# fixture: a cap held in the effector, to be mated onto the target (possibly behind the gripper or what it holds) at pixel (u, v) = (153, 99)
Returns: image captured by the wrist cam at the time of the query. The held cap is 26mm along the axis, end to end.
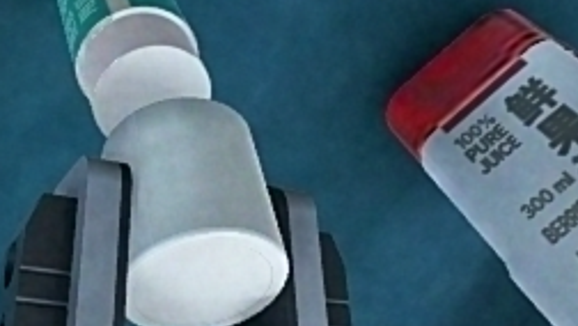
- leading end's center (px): [177, 151]
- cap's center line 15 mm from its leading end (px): [191, 224]
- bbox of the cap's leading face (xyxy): [101, 96, 250, 200]
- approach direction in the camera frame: [-0.26, -0.41, 0.88]
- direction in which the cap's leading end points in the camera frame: [-0.17, -0.62, 0.77]
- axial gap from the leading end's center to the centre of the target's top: 14 mm
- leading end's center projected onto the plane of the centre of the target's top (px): [159, 107]
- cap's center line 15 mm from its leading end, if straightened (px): [200, 206]
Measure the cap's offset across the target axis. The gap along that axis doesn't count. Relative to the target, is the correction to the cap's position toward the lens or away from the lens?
Toward the lens
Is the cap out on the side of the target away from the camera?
Yes
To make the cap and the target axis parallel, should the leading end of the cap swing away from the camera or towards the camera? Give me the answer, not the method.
away
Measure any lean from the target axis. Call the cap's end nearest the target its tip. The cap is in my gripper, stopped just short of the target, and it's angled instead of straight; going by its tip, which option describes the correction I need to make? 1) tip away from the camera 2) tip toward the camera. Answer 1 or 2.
1
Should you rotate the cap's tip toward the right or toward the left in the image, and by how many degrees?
Toward the left, 9°
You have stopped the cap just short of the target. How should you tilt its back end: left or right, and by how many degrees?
Right, 9°
